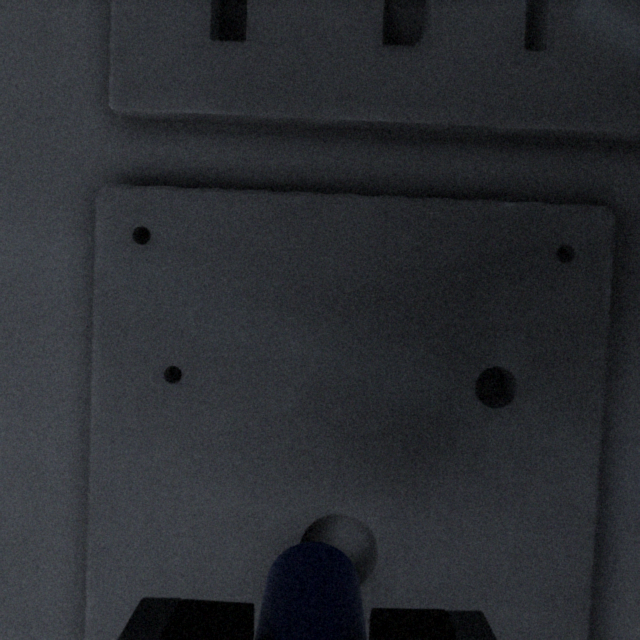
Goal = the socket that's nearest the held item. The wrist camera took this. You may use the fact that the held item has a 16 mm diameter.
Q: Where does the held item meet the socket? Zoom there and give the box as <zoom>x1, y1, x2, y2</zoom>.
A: <zoom>180, 340, 470, 630</zoom>
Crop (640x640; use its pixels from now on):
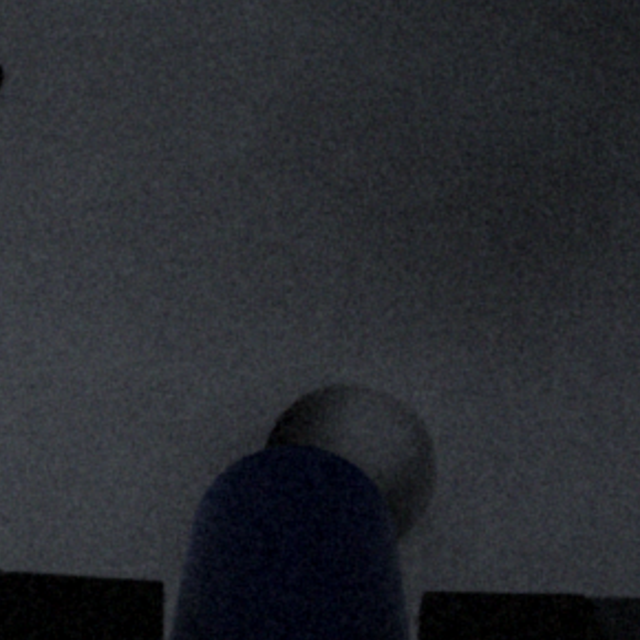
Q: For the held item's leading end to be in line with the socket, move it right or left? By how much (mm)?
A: Right, 5 mm
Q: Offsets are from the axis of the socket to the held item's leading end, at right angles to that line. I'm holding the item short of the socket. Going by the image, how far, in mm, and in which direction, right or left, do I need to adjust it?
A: 5 mm, right
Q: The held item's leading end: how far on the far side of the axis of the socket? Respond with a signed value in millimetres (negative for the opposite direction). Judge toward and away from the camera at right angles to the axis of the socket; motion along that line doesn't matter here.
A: -7
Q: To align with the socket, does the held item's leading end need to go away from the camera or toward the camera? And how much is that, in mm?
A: Away, 7 mm
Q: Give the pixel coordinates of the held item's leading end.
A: (293, 544)
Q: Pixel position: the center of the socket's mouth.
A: (350, 470)
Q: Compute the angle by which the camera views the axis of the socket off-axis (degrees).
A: 23°
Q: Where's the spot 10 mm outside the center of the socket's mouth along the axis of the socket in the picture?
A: (353, 515)
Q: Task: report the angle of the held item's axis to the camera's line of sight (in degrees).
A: 26°
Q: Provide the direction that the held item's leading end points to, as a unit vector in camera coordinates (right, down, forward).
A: [0.00, -0.05, 1.00]
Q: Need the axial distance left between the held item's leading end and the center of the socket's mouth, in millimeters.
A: 29 mm
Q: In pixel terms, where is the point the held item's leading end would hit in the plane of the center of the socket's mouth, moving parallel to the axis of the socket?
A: (295, 404)
